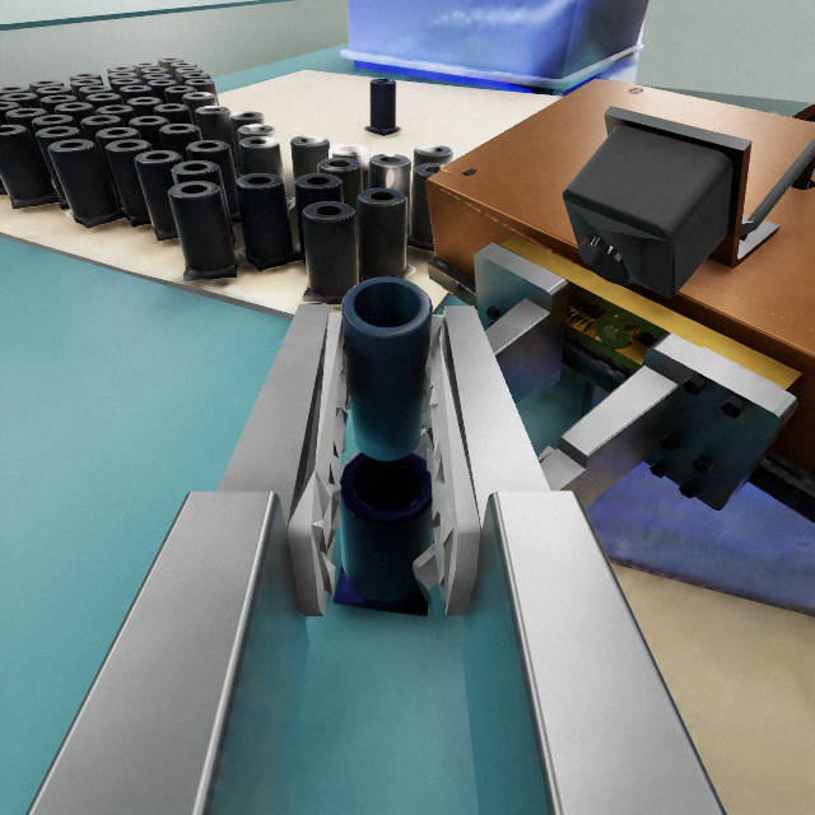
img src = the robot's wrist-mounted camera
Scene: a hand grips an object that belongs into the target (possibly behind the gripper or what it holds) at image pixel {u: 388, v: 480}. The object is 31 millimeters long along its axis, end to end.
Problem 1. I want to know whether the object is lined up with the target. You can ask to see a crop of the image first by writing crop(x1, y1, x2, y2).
crop(160, 180, 570, 590)
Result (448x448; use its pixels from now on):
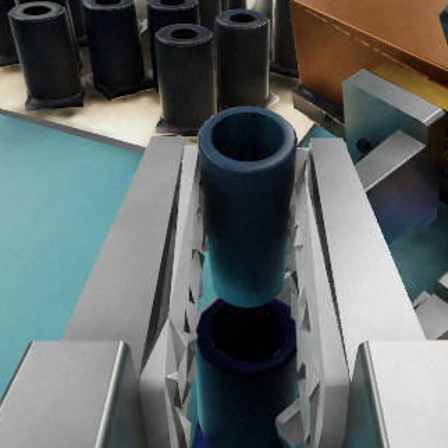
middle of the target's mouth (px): [248, 328]
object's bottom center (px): [247, 277]
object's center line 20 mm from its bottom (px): [247, 196]
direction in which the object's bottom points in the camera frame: [-0.03, 0.61, 0.79]
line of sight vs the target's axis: 40°
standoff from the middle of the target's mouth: 8 mm
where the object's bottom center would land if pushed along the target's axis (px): [247, 310]
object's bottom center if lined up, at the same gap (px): [249, 295]

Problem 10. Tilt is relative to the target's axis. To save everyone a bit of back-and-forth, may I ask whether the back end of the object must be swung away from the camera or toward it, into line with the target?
Away

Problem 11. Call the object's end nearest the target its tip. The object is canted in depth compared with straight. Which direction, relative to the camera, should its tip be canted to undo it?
Toward the camera

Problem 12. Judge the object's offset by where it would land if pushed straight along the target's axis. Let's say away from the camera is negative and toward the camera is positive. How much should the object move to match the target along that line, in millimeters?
+4 mm

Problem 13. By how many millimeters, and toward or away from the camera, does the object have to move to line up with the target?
4 mm toward the camera.
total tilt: 11°
